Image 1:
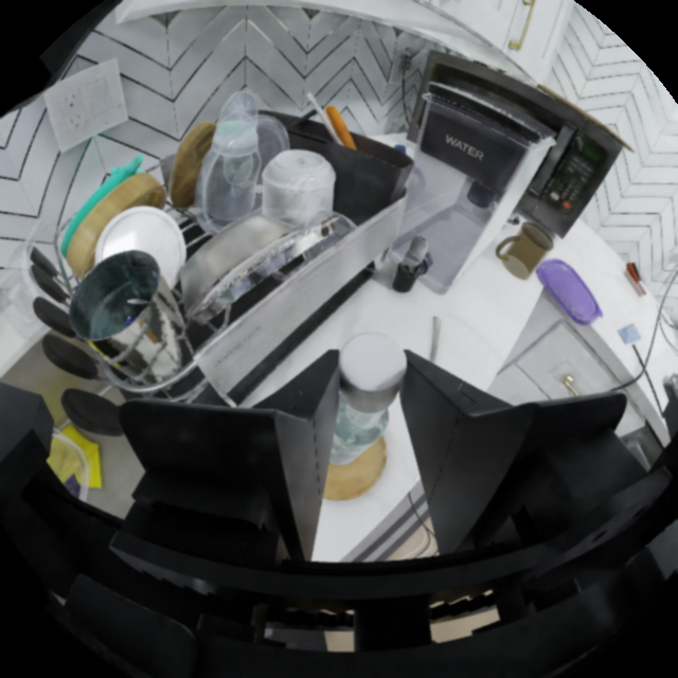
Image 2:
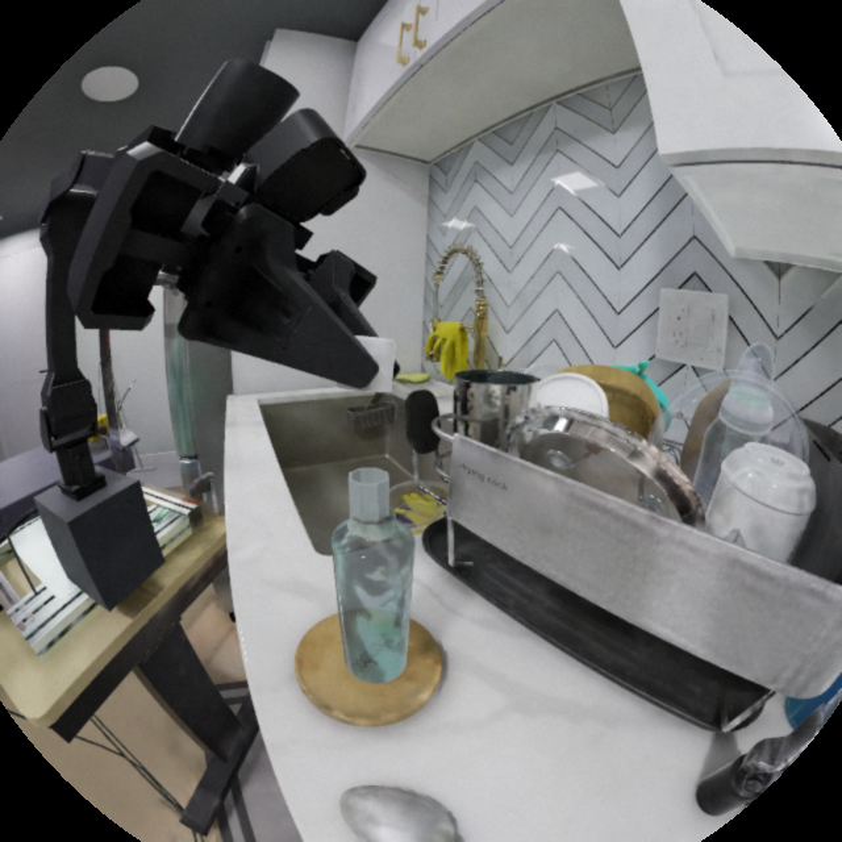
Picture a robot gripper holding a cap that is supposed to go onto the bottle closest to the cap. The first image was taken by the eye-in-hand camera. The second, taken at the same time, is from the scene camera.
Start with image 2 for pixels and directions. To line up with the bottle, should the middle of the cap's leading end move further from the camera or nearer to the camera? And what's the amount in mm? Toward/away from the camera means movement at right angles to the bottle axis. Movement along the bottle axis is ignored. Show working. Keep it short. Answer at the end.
Image 2: lower end at (364, 389), bottle at (368, 476)
Image 1: lower end at (369, 385), bottle at (371, 400)
Let g be the gap along the axis, d the offset away from image 2's camera, and s the offset to the right in image 2
s ≈ -1.8 mm
In image 2 it looks 35.6 mm out along the axis: 0.9 g + 0.43 d = 35.6
In image 1 it looks 4.3 mm out along the axis: 0.39 g - 0.78 d + 0.49 s = 4.3
Solving: g = 34.5 mm, d = 10.6 mm
Answer: 10.6 mm nearer
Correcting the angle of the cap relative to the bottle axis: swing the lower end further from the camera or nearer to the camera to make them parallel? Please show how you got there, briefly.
If it were straight, the cap would be seen about 79° from end-on
It's seen about 86° from end-on
Its rear end leans 86 - 79 = 7° further from the camera, so its lower end points nearer to the camera
Answer: Further
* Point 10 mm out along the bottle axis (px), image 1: (376, 393)
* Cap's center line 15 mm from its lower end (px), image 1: (371, 367)
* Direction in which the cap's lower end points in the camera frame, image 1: [0.03, 0.54, 0.84]
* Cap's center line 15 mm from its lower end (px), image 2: (367, 353)
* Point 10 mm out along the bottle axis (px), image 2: (368, 453)
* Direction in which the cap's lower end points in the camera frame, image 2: [-0.11, 0.98, 0.14]
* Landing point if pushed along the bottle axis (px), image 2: (364, 465)
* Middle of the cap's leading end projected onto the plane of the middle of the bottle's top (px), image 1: (354, 410)
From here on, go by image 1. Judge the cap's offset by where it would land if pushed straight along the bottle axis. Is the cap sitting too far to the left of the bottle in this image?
Yes
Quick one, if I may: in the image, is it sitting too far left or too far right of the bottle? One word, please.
left
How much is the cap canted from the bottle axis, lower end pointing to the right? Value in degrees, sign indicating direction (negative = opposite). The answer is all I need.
+9
